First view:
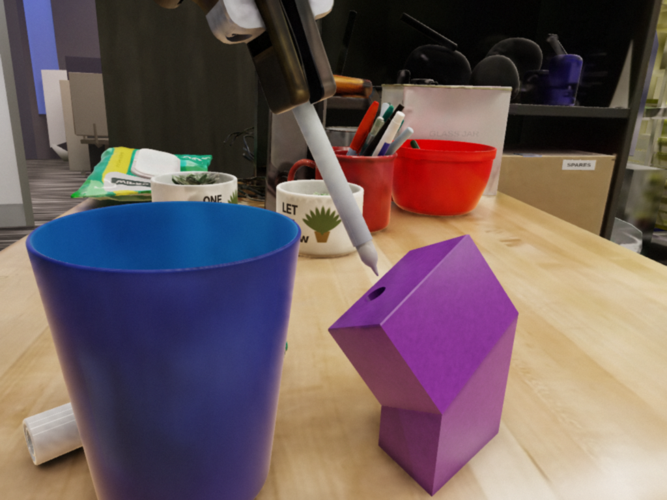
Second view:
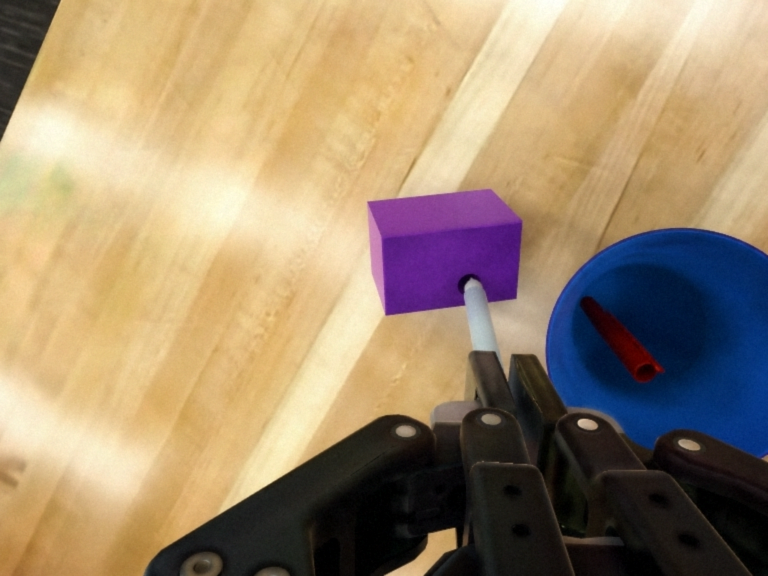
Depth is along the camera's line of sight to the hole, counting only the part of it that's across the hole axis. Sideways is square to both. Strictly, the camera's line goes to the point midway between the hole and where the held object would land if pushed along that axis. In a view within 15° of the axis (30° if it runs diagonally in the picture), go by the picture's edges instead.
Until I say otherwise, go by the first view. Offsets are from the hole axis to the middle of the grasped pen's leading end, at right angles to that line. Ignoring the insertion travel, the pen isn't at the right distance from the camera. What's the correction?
Move it farther from the camera.

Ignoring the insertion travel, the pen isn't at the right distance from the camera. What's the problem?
It's too close to the camera.

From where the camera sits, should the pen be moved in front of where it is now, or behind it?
behind

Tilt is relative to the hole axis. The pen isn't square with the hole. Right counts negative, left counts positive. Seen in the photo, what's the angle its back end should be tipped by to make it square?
10°

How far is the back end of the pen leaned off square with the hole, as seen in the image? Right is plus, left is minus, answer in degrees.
10°

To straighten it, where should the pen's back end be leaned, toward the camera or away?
It should be leaned toward the camera.

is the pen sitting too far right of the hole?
yes

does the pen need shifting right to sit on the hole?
no

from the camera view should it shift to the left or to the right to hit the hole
to the left
